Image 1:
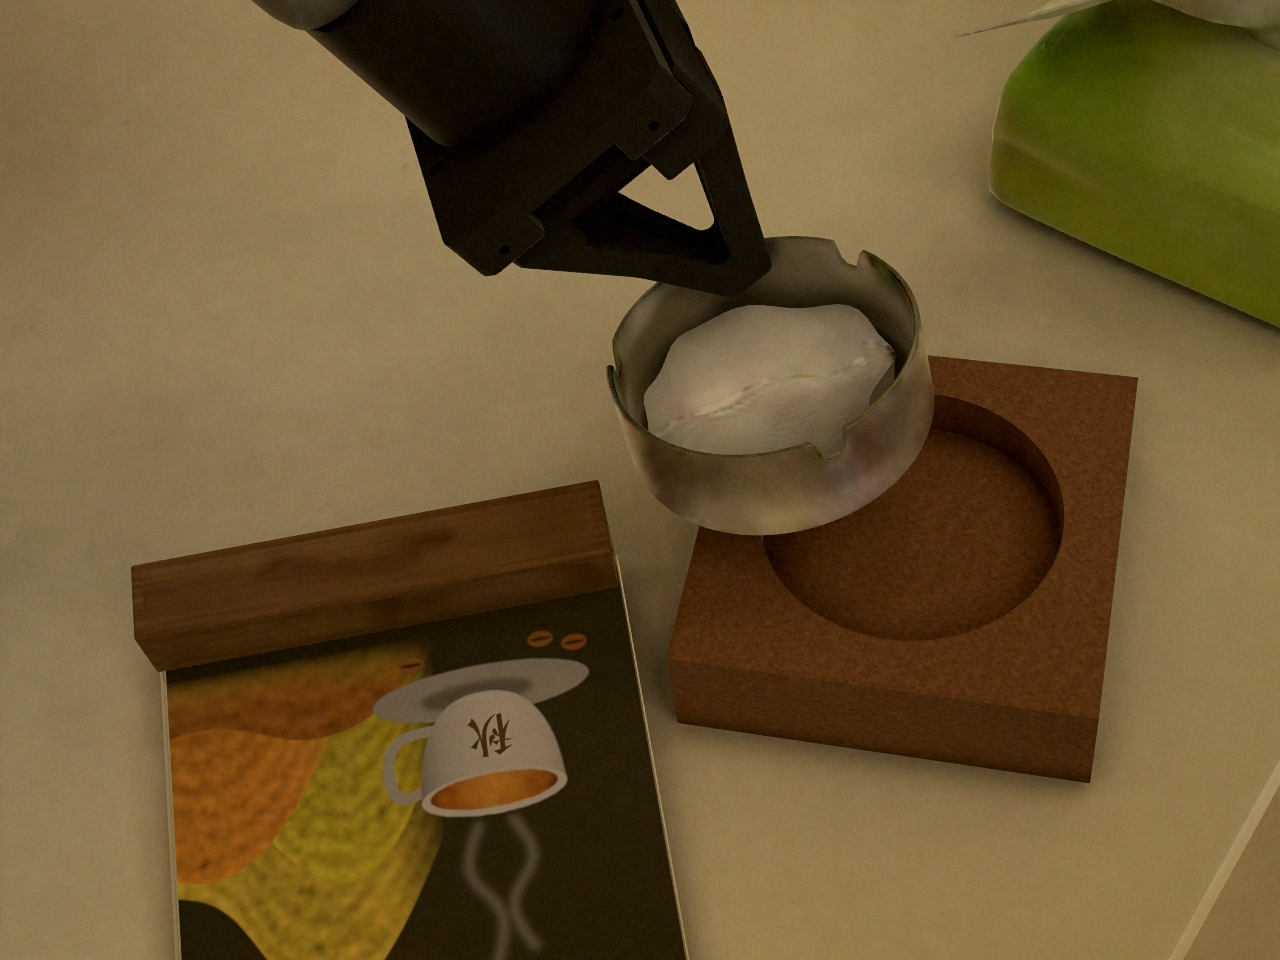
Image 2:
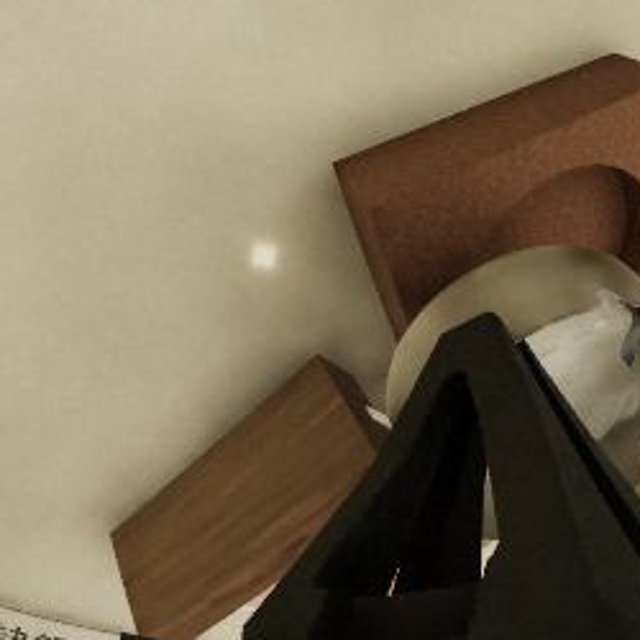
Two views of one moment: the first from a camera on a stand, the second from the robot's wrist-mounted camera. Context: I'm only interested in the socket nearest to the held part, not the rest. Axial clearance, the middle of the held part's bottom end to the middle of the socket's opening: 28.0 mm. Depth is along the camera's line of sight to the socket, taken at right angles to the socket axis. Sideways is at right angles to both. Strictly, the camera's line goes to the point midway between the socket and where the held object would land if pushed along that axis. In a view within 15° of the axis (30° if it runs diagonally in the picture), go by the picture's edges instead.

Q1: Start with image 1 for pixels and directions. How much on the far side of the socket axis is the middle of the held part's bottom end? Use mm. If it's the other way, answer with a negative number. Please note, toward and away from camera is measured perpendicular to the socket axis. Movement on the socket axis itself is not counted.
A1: 10.9
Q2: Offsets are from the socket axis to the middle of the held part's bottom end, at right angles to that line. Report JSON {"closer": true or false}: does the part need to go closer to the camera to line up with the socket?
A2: {"closer": true}
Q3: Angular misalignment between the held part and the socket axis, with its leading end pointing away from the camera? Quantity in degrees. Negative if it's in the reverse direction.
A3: -7
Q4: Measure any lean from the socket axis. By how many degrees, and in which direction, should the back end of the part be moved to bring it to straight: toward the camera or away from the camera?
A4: 7°, toward the camera
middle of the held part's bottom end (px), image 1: [782, 422]
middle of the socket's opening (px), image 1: [910, 511]
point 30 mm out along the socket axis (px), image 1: [909, 445]
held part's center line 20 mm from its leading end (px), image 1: [768, 369]
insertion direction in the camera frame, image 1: [0.11, 0.59, 0.80]
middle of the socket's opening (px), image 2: [567, 277]
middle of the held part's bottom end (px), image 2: [526, 369]
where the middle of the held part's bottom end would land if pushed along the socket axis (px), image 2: [477, 317]
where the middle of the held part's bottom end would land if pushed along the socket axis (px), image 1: [787, 484]
